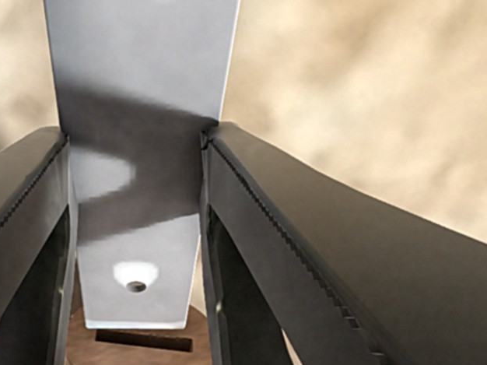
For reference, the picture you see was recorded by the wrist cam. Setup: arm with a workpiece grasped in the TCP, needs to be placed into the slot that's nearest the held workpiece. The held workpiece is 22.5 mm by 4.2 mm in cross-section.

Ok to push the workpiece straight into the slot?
Not yet. Tilt the workpiece's back end 3 deg right and 19 deg away from the camera, pivoting on its leading end. Twist it 5 deg clockwise, as seen from its back end. Move the workpiece 3 mm right. Then guide it straight in.
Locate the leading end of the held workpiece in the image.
[135, 321]
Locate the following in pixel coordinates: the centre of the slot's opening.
[143, 339]
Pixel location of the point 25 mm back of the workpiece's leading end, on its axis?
[136, 256]
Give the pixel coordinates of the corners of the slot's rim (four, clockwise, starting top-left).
[96, 327], [192, 338], [192, 352], [93, 341]
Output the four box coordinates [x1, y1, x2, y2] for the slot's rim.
[93, 327, 192, 352]
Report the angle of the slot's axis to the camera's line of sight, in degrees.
46
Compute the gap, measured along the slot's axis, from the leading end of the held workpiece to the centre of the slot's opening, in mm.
6
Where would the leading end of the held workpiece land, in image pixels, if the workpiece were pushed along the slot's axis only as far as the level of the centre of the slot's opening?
[132, 338]
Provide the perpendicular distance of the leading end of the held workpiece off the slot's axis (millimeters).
3
